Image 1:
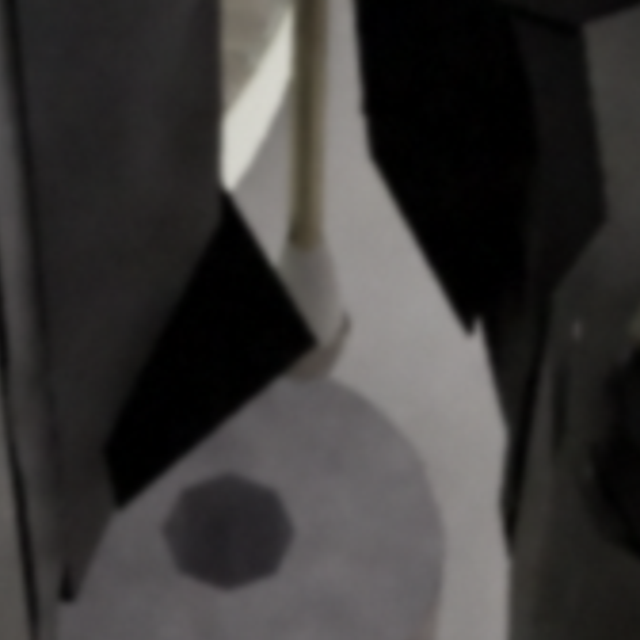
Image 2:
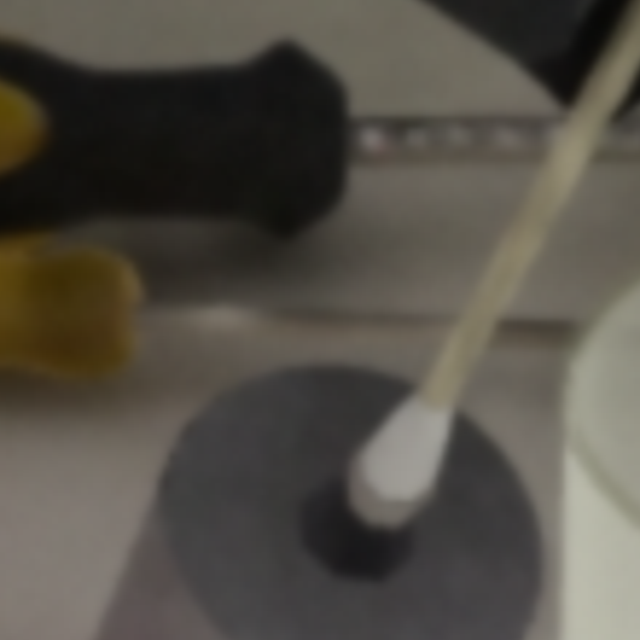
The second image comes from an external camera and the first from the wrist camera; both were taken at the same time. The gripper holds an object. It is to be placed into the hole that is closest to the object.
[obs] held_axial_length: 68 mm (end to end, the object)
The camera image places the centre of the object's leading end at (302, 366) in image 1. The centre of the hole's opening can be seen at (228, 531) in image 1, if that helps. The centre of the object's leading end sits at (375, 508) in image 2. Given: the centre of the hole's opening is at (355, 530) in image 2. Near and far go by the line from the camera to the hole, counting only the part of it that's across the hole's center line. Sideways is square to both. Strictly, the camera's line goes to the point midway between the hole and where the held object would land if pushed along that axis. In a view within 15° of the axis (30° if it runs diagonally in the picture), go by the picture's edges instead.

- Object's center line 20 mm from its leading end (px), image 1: (307, 161)
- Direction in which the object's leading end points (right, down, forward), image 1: [0.01, 0.72, 0.70]
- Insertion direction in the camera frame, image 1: [0.01, 0.71, 0.71]
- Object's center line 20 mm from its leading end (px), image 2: (472, 331)
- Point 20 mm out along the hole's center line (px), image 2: (443, 361)
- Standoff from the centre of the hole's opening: 12 mm
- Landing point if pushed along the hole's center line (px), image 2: (325, 602)
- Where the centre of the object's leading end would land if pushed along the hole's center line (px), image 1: (300, 469)
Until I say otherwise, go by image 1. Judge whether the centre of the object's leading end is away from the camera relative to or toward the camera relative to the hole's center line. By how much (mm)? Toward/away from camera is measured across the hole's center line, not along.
Away, 5 mm
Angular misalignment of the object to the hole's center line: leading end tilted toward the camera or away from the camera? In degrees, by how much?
Toward, 0.9°
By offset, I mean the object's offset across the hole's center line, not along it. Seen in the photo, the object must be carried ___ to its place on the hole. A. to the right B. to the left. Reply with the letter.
B
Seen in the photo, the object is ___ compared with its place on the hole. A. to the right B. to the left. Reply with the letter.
A
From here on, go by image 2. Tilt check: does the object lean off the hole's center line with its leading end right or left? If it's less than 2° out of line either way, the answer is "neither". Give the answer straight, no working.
neither
